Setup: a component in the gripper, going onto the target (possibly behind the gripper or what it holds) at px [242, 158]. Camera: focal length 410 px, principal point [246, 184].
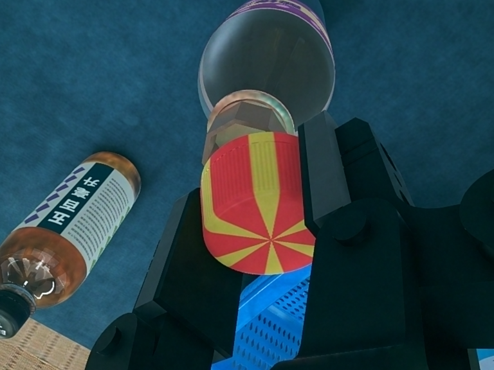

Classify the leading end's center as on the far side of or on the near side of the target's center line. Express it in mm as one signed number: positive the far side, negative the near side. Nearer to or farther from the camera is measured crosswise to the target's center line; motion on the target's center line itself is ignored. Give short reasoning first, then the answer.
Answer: Leading end at [265, 182], target at [242, 158]
Gap along the axis ≈ 23.4 mm
Pushed straight on, it lands at [272, 141]
Its miss has a component of 23.4 px to the near side
Scale that way ≈ 2.96 px/mm
Offset = 23.4 / 2.96 = 7.9 mm
Answer: -7.9
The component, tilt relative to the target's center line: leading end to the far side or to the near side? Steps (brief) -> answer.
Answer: Leading end at [265, 182]
10 mm back along its center line: [268, 212]
If it were straight, that would be at [261, 205]
The difference has a component of 6.4 px to the far side
At about 3.58 px/mm, that's 6.4 / 3.58 = 1.8 mm
Its rear end leans asin(1.8 / 10) = 10° that way, so its leading end points to the near side
Answer: near side
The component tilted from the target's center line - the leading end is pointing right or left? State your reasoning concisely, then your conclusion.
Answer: Leading end at [265, 182]
10 mm back along its center line: [268, 212]
If it were straight, that would be at [261, 205]
The difference has a component of 9.0 px right
At about 4.38 px/mm, that's 9.0 / 4.38 = 2.1 mm
Its rear end leans asin(2.1 / 10) = 12° that way, so its leading end points left
Answer: left
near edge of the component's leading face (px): [282, 131]
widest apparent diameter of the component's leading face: 128 px
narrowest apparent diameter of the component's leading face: 93 px
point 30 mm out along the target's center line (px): [225, 215]
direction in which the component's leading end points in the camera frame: [-0.04, -0.70, 0.72]
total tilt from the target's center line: 16 degrees
